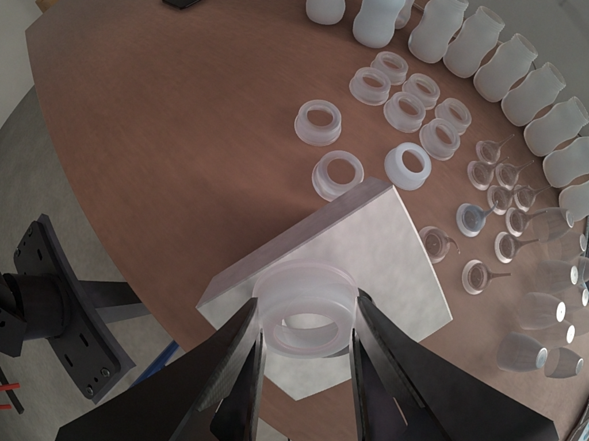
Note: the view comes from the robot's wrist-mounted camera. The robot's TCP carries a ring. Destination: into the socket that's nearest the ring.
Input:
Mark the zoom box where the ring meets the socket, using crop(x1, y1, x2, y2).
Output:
crop(180, 140, 470, 430)
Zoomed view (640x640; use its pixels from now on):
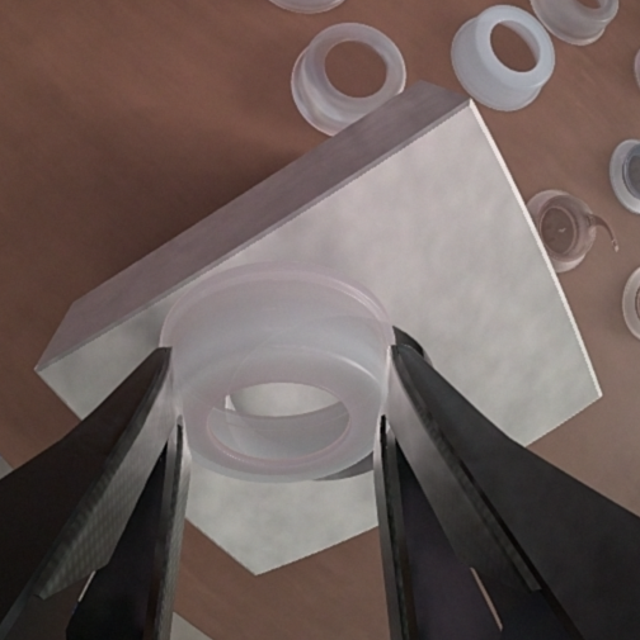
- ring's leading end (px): [277, 351]
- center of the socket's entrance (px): [333, 407]
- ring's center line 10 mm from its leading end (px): [278, 391]
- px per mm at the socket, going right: 4.6
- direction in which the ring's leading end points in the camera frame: [0.01, -0.48, 0.88]
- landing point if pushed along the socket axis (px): [275, 336]
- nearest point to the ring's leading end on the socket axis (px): [336, 424]
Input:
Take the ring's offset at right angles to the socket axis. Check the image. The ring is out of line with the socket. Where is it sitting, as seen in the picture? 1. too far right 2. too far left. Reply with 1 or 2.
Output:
2
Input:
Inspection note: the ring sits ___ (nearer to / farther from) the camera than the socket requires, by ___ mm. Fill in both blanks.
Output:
Nearer to, 21 mm
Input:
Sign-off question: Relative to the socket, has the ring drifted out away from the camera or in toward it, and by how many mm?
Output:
In toward the camera, 21 mm
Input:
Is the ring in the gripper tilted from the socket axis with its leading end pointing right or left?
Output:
right
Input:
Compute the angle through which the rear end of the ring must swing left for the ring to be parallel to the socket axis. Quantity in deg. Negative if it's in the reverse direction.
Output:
-3
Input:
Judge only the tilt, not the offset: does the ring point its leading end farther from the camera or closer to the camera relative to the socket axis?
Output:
closer
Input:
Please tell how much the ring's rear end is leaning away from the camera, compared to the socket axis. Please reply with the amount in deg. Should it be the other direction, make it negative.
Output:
13
